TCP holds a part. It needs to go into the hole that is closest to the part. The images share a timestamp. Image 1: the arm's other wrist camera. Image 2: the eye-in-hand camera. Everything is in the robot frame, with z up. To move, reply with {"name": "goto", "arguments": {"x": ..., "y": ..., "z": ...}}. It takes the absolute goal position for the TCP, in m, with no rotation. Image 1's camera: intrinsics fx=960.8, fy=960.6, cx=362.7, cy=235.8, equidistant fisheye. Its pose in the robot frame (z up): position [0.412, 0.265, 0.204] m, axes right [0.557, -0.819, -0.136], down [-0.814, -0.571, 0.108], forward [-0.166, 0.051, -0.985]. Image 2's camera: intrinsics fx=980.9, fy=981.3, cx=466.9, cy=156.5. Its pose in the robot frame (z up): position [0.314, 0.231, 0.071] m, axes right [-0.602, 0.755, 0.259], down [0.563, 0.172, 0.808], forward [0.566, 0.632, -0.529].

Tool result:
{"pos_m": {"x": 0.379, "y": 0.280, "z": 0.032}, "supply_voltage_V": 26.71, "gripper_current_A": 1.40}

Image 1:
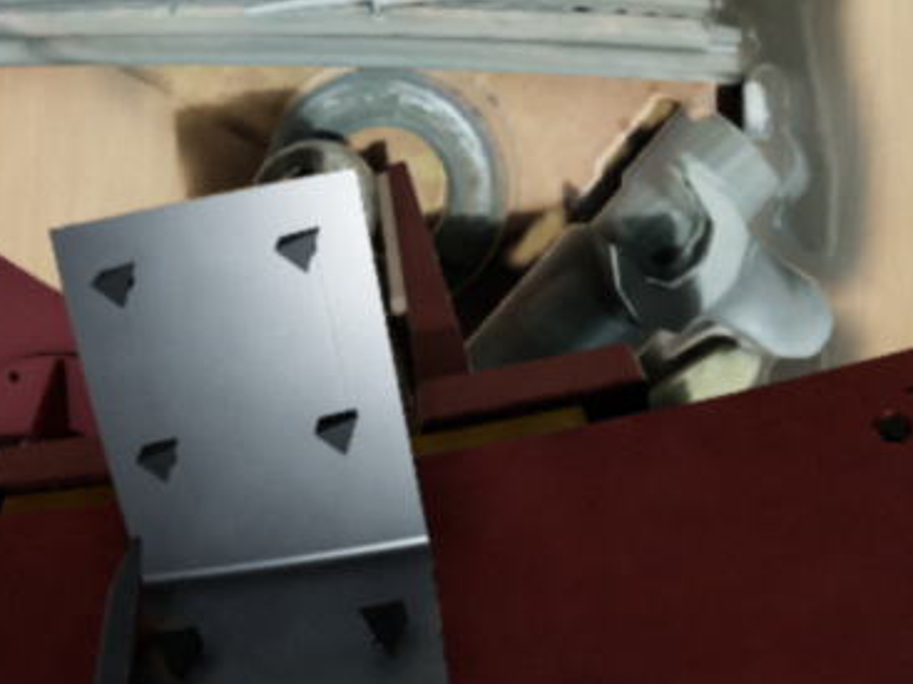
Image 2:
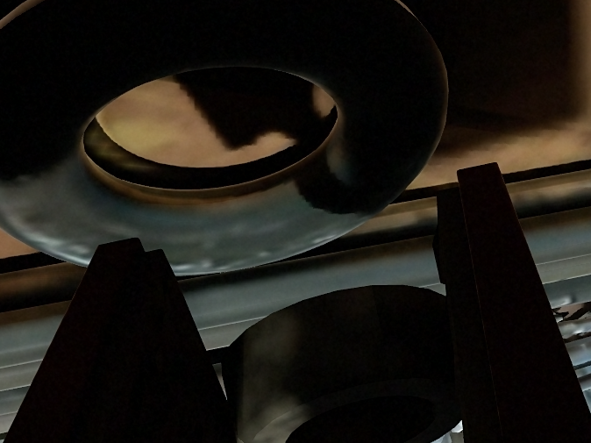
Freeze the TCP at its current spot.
{"name": "goto", "arguments": {"x": 0.379, "y": 0.280, "z": 0.032}}
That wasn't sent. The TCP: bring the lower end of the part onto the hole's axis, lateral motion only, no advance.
{"name": "goto", "arguments": {"x": 0.384, "y": 0.273, "z": 0.032}}
